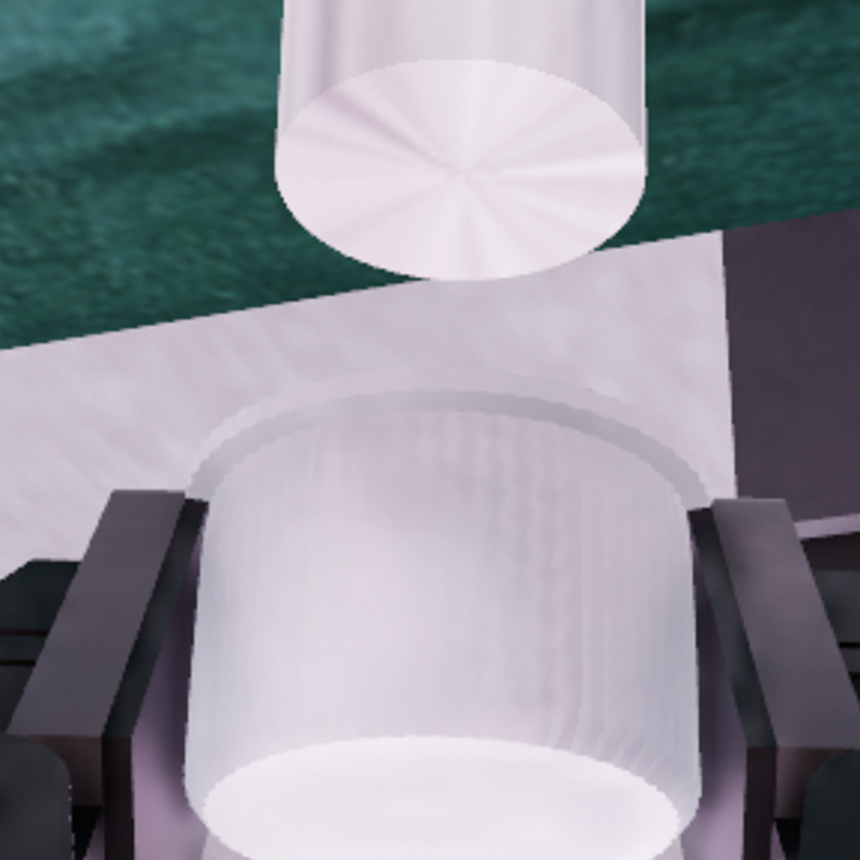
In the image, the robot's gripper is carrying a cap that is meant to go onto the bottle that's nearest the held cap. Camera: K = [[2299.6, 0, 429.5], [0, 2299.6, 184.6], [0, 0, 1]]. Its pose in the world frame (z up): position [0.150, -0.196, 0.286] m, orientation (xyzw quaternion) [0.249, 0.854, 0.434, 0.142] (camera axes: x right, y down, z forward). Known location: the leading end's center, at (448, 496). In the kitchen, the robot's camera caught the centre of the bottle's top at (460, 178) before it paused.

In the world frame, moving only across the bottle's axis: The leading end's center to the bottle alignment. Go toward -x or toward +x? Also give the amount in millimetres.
-x, 2.9 mm

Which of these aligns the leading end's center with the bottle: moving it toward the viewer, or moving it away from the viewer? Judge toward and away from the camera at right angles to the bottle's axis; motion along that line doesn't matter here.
Toward

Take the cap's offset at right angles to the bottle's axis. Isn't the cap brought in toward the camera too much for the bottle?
No

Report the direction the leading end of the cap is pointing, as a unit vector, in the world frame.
[-0.01, -0.02, -1.00]

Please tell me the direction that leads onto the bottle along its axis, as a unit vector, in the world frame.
[0.00, 0.00, -1.00]

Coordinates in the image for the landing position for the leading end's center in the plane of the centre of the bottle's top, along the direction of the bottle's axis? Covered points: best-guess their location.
(455, 217)

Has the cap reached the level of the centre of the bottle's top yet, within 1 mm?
No

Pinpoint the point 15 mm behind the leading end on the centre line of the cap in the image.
(443, 713)

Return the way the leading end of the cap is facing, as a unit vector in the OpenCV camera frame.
[0.03, -0.83, 0.56]

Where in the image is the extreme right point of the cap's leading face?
(710, 503)

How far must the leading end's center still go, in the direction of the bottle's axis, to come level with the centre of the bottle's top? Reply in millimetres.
22.6 mm

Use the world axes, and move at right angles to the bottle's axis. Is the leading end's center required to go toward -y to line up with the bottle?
Yes

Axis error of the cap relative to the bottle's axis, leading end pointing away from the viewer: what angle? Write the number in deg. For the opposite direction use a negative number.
-1
